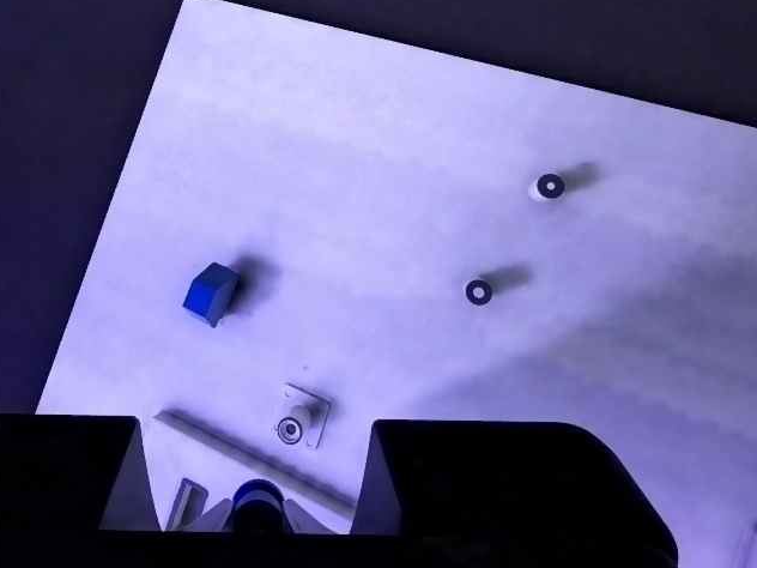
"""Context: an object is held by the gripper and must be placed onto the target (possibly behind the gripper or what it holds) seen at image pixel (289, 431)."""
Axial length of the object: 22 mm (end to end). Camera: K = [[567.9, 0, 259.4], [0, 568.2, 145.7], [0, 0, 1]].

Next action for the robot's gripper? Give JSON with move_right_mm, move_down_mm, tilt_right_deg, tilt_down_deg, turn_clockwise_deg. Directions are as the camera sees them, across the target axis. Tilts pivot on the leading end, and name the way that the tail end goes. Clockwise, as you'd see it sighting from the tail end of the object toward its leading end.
{"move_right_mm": -0.3, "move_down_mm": -8.1, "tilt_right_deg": -16, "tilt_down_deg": 4, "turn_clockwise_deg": 0}

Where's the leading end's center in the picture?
(258, 508)

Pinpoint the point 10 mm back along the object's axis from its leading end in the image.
(258, 524)

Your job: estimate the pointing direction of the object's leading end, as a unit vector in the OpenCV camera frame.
[-0.01, 0.24, 0.97]

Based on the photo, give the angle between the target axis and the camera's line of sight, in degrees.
22 degrees

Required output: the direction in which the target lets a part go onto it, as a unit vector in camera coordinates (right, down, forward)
[0.28, 0.16, 0.95]

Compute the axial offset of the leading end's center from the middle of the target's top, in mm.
37 mm

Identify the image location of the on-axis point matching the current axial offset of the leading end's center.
(257, 475)

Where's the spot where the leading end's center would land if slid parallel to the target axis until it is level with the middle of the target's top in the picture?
(290, 457)
